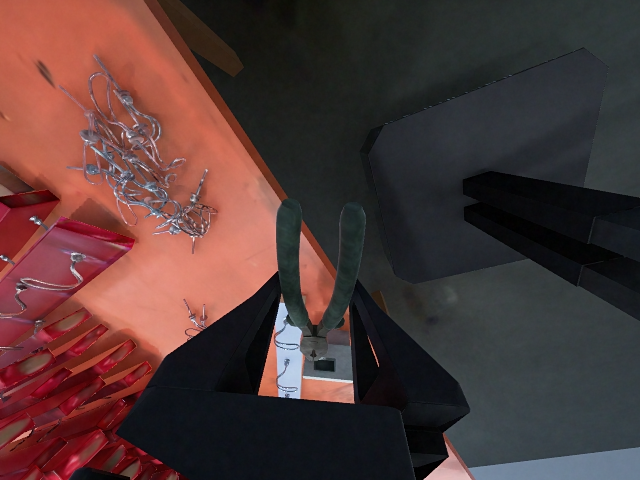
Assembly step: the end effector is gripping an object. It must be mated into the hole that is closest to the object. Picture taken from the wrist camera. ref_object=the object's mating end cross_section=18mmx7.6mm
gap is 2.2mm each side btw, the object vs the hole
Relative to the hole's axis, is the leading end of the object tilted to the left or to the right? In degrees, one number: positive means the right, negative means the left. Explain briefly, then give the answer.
Leading end at (313, 358)
50 mm back along its center line: (314, 333)
If it were straight, that would be at (314, 346)
The difference has a component of 0.4 px to the right
At about 1.23 px/mm, that's 0.4 / 1.23 = 0.3 mm
Its tail end leans asin(0.3 / 50) = 0° that way
Final answer: 0
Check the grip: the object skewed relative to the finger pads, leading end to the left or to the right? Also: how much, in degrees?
Right, 3°
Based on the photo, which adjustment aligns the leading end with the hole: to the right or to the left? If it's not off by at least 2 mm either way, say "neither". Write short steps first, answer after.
Leading end at (313, 358), hole at (324, 364)
Gap along the axis ≈ 13.9 mm
Pushed straight in, it lands at (313, 360)
Its miss has a component of 11.8 px to the left
Scale that way ≈ 0.96 px/mm
Offset = 11.8 / 0.96 = 12.3 mm
Final answer: Right
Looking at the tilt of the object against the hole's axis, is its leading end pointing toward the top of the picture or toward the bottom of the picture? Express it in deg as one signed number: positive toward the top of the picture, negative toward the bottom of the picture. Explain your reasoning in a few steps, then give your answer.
Leading end at (313, 358)
50 mm back along its center line: (314, 333)
If it were straight, that would be at (314, 346)
The difference has a component of 13.1 px toward the top of the picture
At about 1.34 px/mm, that's 13.1 / 1.34 = 9.8 mm
Its tail end leans asin(9.8 / 50) = 11° that way, so its leading end points toward the bottom of the picture
Final answer: -11
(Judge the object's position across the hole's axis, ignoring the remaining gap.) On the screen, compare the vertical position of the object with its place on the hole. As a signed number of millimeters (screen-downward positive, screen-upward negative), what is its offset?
-2.9 mm
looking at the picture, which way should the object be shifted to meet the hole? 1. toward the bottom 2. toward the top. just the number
1
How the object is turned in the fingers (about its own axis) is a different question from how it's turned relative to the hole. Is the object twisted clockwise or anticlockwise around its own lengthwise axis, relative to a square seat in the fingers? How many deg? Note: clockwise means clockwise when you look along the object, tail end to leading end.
Anticlockwise, 1°
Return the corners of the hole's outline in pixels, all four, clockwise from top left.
(314, 356), (335, 358), (335, 372), (313, 369)
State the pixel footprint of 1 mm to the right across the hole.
1.0
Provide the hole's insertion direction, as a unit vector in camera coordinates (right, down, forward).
[-0.04, 0.64, 0.76]
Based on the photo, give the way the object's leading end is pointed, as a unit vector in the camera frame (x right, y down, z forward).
[-0.05, 0.78, 0.62]
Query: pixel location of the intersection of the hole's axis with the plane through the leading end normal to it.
(325, 361)
